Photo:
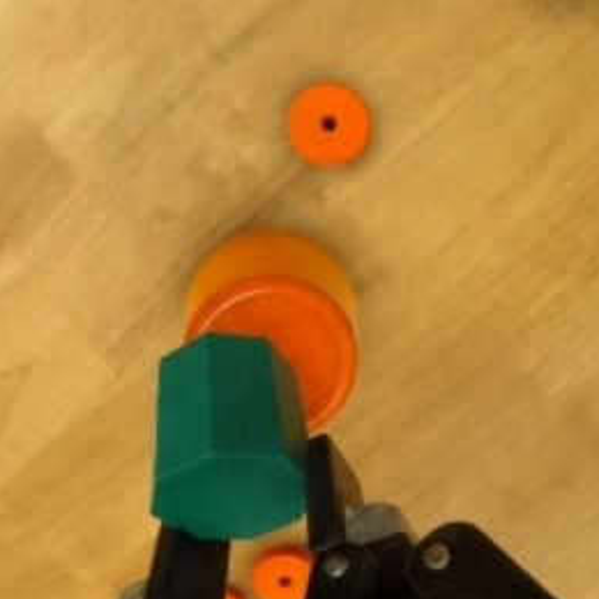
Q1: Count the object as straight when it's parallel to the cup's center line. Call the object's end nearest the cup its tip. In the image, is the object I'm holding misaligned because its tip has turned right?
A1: No
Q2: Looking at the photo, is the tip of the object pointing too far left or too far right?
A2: It's pointing too far left.
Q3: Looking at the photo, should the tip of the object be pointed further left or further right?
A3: It should be pointed further right.
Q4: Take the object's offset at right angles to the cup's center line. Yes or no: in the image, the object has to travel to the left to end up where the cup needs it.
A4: No
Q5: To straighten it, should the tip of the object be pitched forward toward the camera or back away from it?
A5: The tip should be pitched back away from the camera.
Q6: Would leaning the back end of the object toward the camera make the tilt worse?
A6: No
